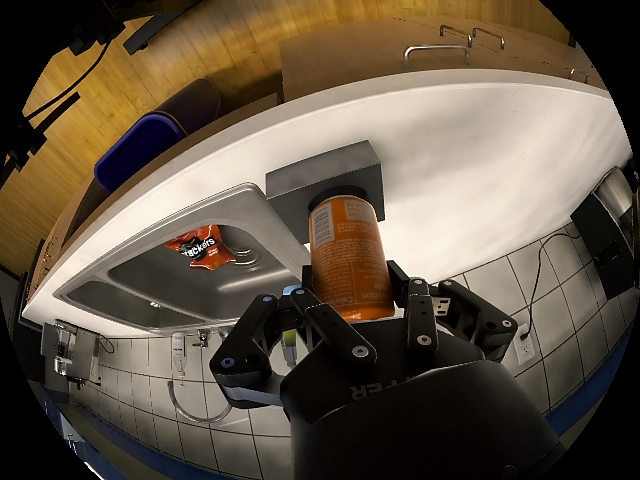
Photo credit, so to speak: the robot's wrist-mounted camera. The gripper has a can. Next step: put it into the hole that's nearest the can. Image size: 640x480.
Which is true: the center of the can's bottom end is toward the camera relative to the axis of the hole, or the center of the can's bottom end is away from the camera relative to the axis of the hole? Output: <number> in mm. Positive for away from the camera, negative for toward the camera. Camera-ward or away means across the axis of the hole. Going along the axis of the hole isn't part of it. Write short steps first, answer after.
Leading end at (341, 212), hole at (339, 208)
Gap along the axis ≈ 5.4 mm
Pushed straight in, it lands at (340, 208)
Its miss has a component of 0.2 px toward the camera
Scale that way ≈ 0.68 px/mm
Offset = 0.2 / 0.68 = 0.3 mm
=> -0.3
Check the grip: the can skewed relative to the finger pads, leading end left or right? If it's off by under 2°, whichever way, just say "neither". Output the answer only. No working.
neither
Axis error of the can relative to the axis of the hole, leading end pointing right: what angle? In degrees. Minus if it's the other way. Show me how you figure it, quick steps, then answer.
Leading end at (341, 212)
50 mm back along its center line: (348, 263)
If it were straight, that would be at (355, 262)
The difference has a component of 7.2 px left
At about 1.28 px/mm, that's 7.2 / 1.28 = 5.6 mm
Its back end leans asin(5.6 / 50) = 6° that way, so its leading end points right
=> 6
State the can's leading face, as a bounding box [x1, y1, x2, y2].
[314, 194, 368, 227]
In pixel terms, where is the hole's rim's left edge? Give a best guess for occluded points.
(308, 217)
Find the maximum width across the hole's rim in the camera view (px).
65
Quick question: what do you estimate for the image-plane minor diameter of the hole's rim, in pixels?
40
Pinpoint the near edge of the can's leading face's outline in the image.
(336, 194)
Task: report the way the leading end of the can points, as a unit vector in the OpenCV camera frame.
[-0.06, -0.86, 0.51]
